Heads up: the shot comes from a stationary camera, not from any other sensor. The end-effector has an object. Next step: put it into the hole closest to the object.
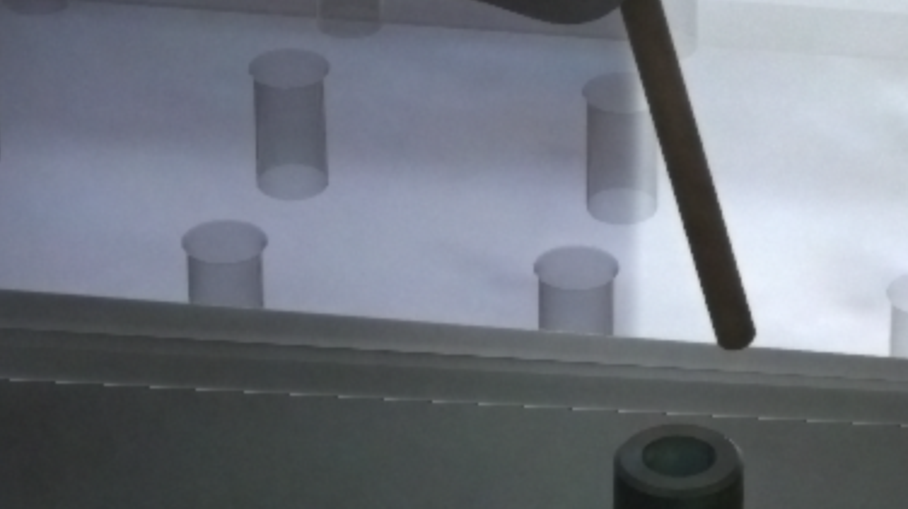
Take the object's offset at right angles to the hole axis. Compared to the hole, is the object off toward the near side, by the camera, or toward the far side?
Toward the far side, 6.6 mm.
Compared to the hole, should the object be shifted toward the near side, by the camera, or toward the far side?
Toward the near side, 6.6 mm.
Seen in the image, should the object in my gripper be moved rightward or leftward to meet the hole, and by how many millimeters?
Leftward, 3.5 mm
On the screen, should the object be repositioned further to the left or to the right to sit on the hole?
It should be repositioned further to the left.
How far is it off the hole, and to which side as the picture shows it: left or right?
3.5 mm to the right
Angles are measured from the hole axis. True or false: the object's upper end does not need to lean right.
false
